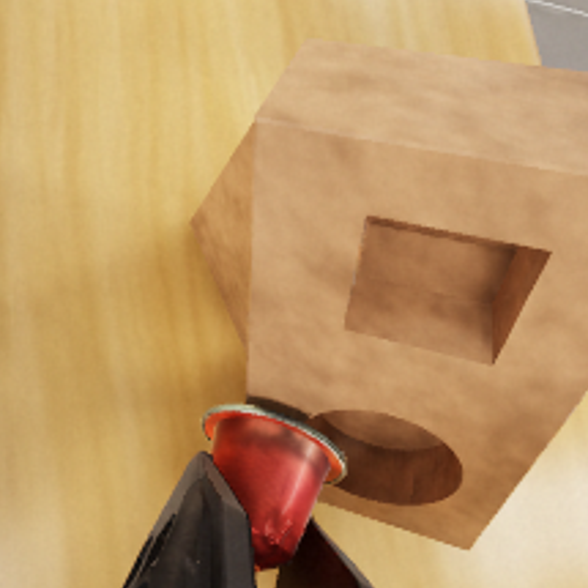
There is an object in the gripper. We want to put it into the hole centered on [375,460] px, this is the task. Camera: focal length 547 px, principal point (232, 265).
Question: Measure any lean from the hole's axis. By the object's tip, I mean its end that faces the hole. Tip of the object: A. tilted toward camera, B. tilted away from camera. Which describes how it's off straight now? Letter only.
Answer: A
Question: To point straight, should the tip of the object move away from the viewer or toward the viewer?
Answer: away
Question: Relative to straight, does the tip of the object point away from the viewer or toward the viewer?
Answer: toward
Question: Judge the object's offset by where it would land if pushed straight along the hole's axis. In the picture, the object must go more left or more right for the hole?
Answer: More right
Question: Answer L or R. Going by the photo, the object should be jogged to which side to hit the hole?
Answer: R
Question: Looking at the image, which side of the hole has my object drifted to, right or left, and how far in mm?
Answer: Left, 25 mm
